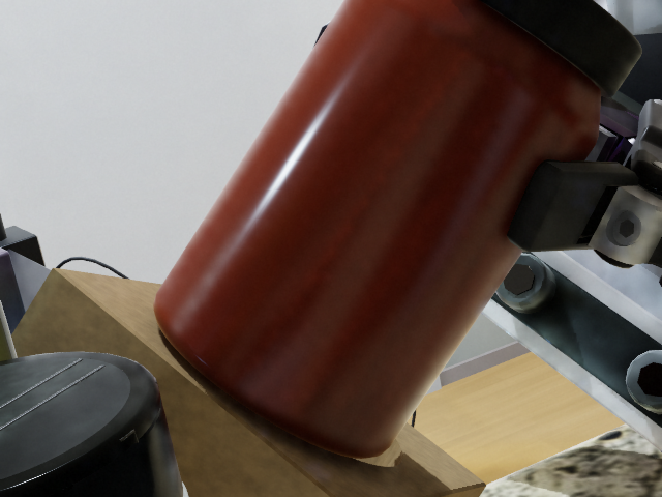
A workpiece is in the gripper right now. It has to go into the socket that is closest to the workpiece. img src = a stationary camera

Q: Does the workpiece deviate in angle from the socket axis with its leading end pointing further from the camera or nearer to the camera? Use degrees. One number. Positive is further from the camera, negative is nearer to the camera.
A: 0
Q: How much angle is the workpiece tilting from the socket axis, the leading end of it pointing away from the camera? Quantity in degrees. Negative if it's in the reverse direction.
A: 0
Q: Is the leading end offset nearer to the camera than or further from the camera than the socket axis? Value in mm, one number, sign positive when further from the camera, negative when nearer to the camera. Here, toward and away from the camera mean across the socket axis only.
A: -15
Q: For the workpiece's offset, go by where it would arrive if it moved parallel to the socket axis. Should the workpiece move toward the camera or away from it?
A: away
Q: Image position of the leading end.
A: [265, 381]
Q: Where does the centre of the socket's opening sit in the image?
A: [290, 384]
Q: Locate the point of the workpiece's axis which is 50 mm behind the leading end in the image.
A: [371, 221]
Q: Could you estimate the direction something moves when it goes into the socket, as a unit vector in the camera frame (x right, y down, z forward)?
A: [-0.54, 0.83, 0.13]
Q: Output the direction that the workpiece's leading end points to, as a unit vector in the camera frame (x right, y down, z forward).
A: [-0.55, 0.83, 0.13]
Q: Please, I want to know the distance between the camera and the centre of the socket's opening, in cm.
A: 35.0 cm
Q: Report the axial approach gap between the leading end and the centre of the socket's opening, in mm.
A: 1 mm
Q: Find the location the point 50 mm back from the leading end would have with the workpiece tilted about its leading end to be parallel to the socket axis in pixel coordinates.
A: [369, 220]
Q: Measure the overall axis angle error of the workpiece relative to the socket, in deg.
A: 1°
